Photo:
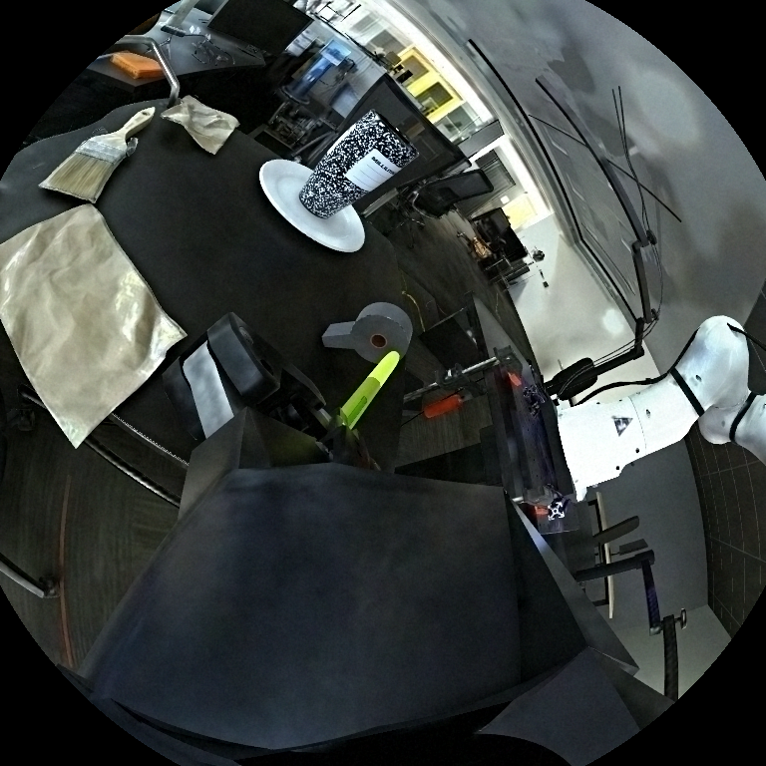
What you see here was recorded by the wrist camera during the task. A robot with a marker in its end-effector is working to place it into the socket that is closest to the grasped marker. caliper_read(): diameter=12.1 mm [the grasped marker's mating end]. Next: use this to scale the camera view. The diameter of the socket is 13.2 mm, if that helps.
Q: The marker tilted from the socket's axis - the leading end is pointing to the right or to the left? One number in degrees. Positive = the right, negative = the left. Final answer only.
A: 10

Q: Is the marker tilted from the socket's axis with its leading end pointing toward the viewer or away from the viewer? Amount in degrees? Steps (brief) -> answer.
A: Leading end at (394, 355)
50 mm back along its center line: (373, 383)
If it were straight, that would be at (381, 395)
The difference has a component of 7.1 px toward the viewer
At about 0.96 px/mm, that's 7.1 / 0.96 = 7.4 mm
Its rear end leans asin(7.4 / 50) = 9° that way, so its leading end points away from the viewer
Answer: away, 9°

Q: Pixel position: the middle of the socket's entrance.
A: (378, 341)

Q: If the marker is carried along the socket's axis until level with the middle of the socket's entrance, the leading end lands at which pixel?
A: (397, 346)
